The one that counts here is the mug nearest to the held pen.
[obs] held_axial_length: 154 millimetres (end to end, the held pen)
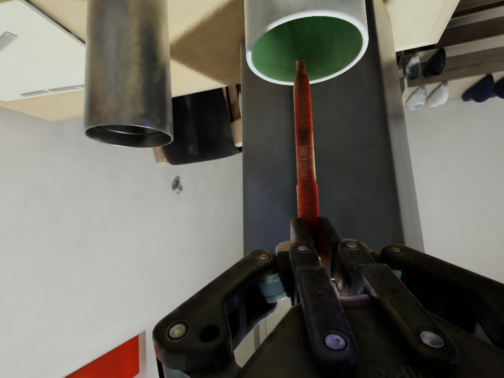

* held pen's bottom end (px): (300,62)
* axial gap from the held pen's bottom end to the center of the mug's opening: 1.2 mm
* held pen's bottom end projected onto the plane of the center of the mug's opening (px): (300,60)
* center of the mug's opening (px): (305,57)

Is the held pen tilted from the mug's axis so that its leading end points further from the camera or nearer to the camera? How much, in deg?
8° further
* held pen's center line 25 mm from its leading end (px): (301,93)
